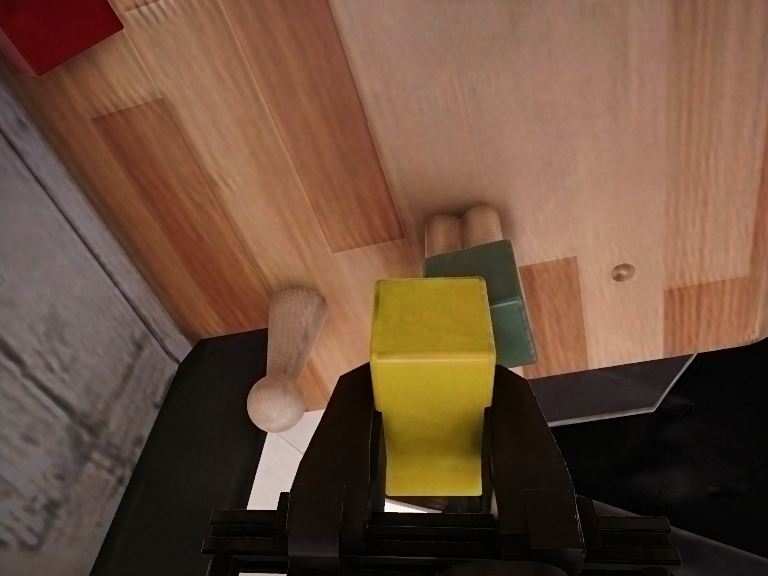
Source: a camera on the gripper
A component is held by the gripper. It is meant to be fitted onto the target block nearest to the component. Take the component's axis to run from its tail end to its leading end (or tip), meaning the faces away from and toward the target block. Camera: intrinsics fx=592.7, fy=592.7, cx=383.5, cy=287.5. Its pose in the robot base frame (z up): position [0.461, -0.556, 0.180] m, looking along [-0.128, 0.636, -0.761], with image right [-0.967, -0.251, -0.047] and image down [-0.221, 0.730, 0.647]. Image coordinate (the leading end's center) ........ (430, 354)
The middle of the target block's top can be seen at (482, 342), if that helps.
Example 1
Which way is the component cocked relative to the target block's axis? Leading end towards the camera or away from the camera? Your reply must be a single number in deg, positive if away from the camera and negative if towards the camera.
-1
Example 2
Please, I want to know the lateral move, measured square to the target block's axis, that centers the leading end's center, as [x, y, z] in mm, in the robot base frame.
[-14.1, -5.7, 0.0]
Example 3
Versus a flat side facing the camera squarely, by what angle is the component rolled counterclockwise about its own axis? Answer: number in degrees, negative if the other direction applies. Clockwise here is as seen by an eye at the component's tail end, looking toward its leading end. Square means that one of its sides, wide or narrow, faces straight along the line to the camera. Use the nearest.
-1
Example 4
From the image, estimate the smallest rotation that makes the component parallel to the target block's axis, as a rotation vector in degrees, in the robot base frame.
[0, 1, 0]
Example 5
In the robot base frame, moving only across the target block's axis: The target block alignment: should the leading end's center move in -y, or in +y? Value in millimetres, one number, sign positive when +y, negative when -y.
-5.7
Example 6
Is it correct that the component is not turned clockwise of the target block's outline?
No
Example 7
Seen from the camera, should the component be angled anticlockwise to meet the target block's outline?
Yes
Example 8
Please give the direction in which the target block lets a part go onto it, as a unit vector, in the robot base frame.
[0.00, 0.00, -1.00]
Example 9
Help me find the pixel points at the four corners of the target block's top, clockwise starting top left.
(420, 318), (523, 297), (539, 365), (445, 382)
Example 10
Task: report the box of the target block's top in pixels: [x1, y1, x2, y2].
[420, 297, 539, 382]
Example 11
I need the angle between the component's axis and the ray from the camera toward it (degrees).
47 degrees
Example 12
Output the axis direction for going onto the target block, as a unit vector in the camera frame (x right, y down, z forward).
[0.05, -0.65, 0.76]
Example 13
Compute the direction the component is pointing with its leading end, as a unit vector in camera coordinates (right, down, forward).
[0.03, -0.66, 0.75]
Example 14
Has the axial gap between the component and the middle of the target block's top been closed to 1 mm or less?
No
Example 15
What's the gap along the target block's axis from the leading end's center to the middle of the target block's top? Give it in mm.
3.4 mm
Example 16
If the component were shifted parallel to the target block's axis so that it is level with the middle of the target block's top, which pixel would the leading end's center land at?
(430, 345)
